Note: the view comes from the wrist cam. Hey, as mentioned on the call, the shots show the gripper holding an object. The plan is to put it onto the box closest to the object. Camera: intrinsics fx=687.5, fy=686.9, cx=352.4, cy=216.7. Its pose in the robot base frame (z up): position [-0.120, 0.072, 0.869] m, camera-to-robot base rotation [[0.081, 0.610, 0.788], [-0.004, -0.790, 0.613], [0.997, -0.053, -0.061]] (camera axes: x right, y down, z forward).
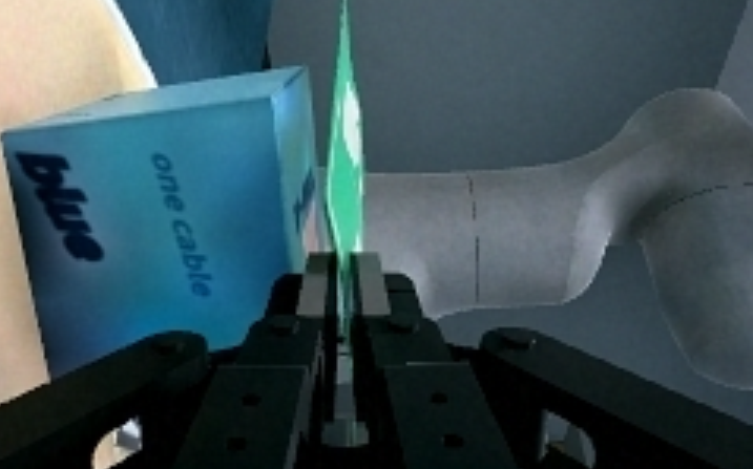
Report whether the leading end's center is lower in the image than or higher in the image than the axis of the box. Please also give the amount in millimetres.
0 mm
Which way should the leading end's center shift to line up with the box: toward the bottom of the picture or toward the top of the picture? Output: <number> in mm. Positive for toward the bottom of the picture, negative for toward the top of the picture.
0
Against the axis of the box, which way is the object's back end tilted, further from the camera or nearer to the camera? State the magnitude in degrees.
0.0°
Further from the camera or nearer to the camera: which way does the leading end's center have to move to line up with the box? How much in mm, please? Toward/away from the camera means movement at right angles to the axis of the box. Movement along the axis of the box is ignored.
Can't tell exactly from this view: probably between 16 mm nearer and 13 mm further. I'd look again from closer, or from another side.
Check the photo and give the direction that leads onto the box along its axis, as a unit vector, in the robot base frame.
[0.00, 0.00, -1.00]
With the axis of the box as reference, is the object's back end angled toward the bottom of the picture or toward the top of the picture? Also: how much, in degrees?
1.5° down
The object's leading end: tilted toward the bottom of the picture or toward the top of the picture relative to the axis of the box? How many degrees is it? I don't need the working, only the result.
1.5° up
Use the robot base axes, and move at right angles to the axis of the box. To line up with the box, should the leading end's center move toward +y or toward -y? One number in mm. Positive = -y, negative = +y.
0
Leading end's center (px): x=330, y=205
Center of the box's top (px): x=306, y=205
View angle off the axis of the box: 82.7°
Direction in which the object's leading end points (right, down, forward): [-1.00, 0.03, 0.06]
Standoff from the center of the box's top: 7 mm
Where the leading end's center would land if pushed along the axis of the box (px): x=307, y=207
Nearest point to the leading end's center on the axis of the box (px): x=330, y=204
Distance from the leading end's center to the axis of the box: 1 mm
